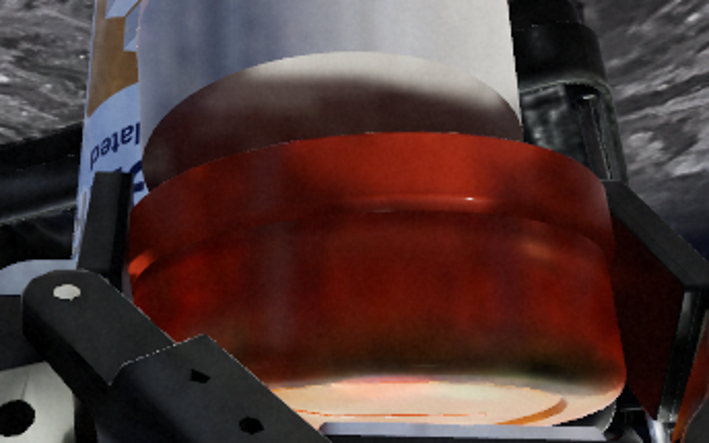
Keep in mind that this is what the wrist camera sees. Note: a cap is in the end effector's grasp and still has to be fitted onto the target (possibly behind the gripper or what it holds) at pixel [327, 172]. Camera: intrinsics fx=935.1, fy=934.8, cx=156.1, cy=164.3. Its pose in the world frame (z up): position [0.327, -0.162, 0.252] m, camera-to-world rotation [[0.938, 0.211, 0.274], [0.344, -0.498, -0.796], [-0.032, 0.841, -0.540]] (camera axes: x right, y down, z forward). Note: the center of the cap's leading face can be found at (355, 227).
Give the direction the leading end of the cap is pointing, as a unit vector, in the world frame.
[-0.08, 0.13, -0.99]
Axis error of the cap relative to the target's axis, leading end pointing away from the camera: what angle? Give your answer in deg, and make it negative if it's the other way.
-8.9
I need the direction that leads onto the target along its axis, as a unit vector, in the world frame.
[0.00, 0.00, -1.00]
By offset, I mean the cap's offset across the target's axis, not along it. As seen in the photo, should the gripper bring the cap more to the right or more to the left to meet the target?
It should bring it more to the left.
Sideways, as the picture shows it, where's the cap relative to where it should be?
Too far right
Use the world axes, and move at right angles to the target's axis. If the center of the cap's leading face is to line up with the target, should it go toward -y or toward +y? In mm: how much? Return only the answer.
1.7 mm +y
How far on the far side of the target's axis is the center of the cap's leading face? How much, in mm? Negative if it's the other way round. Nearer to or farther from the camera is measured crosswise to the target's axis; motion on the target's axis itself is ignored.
4.4
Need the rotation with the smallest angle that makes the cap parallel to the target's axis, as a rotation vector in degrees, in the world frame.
[-8, -5, 0]
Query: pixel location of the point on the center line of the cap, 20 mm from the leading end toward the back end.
(365, 346)
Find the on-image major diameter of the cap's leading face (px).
480
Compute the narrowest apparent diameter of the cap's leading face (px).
162
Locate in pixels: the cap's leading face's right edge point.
(600, 210)
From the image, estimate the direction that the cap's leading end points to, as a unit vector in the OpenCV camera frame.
[0.00, -0.91, 0.41]
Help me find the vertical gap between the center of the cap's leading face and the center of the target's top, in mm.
8.4
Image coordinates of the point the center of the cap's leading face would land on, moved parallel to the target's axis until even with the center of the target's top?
(351, 183)
